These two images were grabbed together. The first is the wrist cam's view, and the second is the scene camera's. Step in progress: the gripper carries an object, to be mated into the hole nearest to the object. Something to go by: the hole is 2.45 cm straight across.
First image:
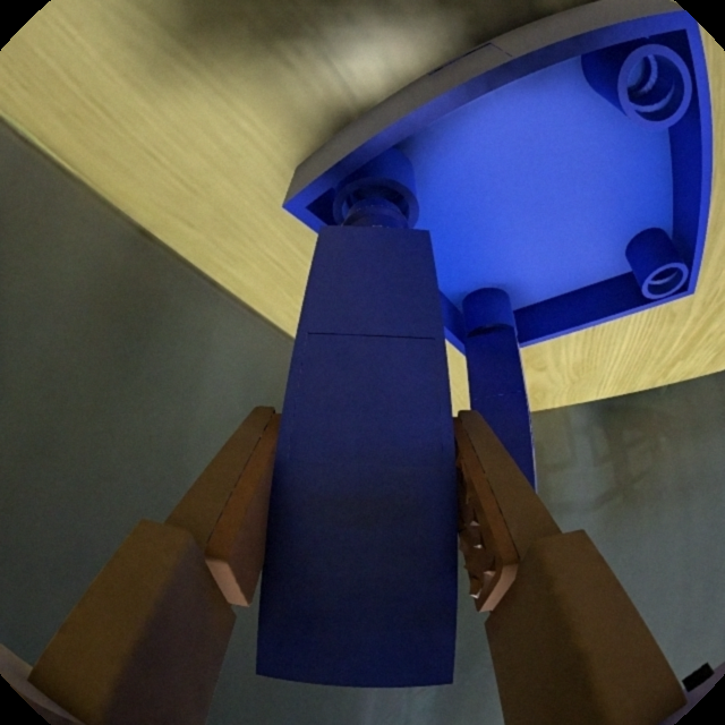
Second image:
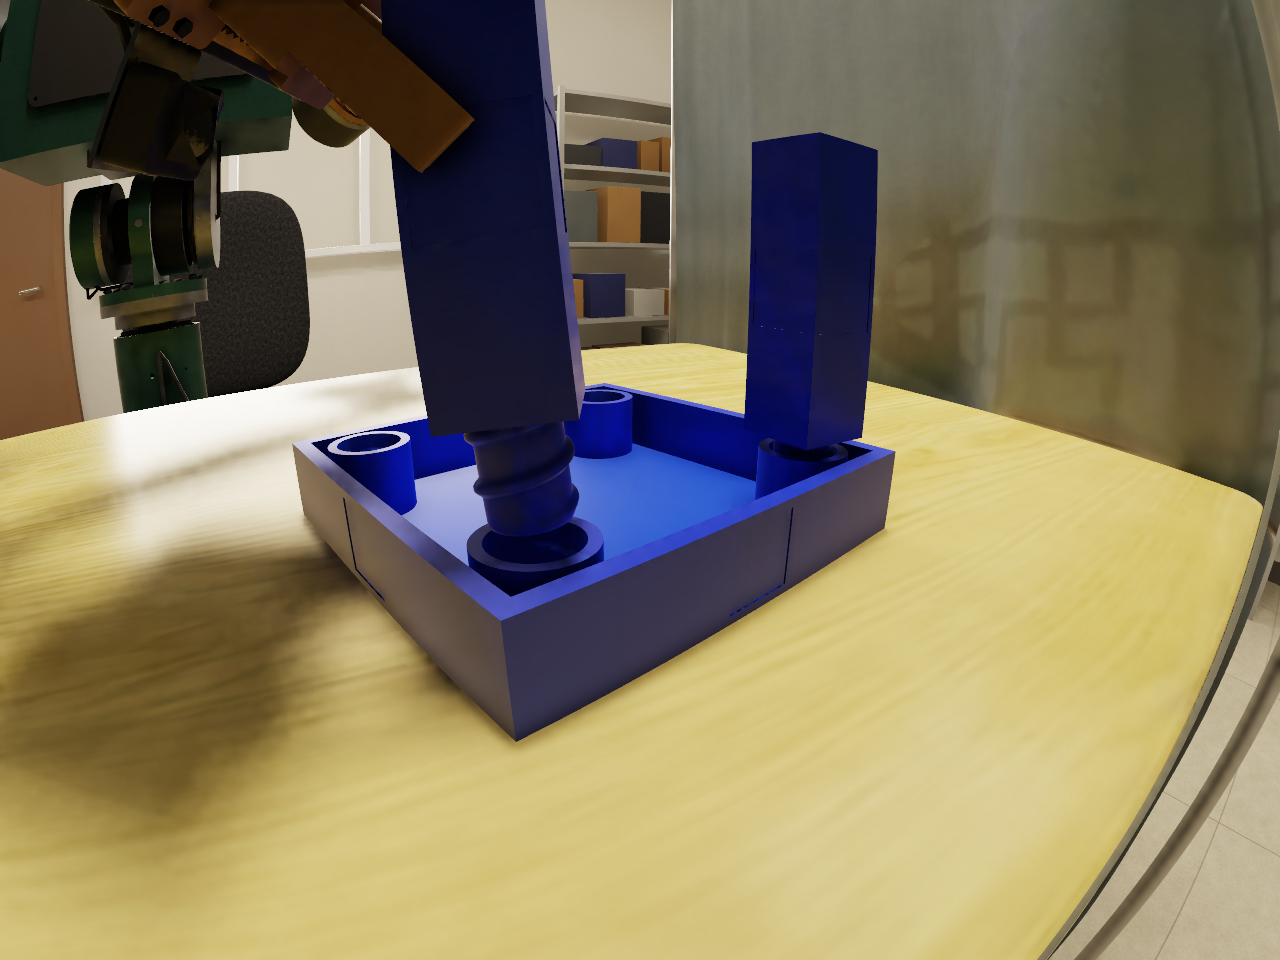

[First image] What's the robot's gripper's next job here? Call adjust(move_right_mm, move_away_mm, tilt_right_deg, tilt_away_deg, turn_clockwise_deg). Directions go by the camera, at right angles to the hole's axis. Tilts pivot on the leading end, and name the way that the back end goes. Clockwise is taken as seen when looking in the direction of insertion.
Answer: adjust(0.4, 0.2, 0, 6, 0)
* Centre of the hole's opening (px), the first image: [375, 212]
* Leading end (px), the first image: [374, 221]
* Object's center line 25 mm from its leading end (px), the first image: [372, 267]
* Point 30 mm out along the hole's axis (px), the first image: [374, 272]
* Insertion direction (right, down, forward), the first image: [0.05, -0.90, 0.43]
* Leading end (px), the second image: [532, 518]
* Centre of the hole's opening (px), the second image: [534, 539]
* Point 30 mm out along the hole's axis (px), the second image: [528, 411]
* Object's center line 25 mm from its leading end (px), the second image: [515, 410]
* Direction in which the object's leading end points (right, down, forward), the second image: [0.10, 0.94, 0.34]
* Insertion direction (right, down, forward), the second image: [-0.01, 0.94, 0.33]
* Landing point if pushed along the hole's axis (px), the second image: [533, 540]
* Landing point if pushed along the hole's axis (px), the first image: [374, 211]
